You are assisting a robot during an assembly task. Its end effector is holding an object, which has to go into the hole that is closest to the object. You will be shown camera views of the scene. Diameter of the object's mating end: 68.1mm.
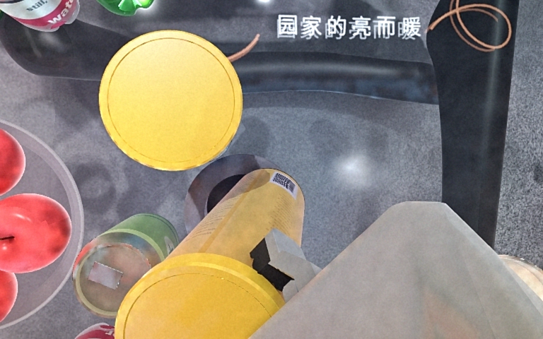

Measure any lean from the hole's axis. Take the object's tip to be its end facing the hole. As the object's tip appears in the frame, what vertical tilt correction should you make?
Tip tilted down
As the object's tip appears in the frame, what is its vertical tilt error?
Tip tilted up
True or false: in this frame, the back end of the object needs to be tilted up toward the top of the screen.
True
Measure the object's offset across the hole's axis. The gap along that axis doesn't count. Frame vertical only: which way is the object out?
Toward the top
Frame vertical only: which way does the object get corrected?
Toward the bottom
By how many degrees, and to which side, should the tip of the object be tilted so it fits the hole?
14° to the left
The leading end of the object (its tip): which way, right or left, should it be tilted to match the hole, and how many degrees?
Left, 14°
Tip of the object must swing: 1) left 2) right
1
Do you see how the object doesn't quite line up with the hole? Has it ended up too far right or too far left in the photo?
It's ended up too far right.
